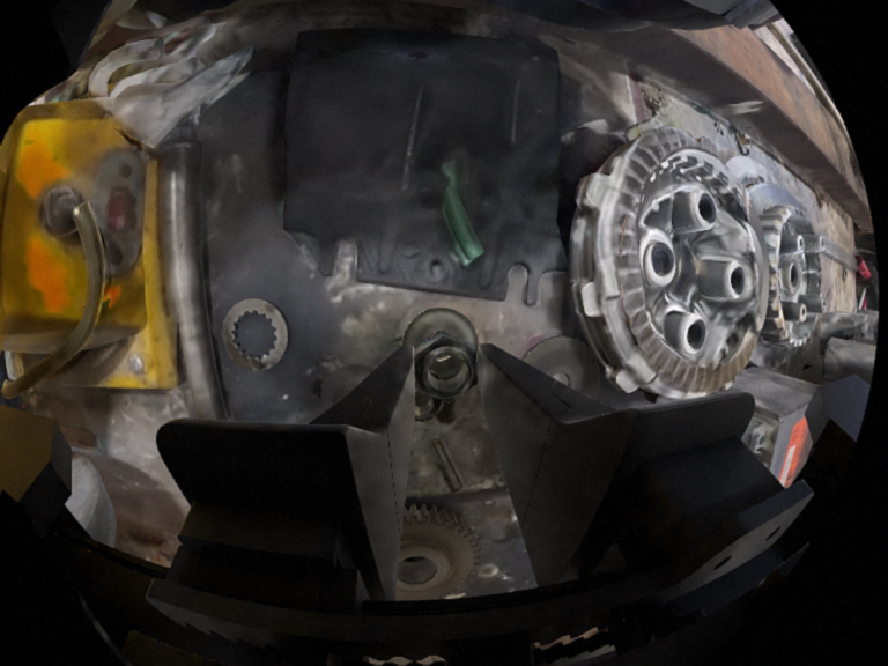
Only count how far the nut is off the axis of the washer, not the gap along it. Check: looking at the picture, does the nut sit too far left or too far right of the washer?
Too far left
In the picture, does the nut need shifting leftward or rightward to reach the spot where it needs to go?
It needs shifting rightward.
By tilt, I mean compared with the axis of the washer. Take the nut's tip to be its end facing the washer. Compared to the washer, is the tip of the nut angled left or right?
Right.
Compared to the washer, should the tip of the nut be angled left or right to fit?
Left.
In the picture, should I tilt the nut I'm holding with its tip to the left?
Yes
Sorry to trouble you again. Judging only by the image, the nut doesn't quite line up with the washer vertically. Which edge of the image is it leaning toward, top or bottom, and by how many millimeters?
Bottom, 3.2 mm
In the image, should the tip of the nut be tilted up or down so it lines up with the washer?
down
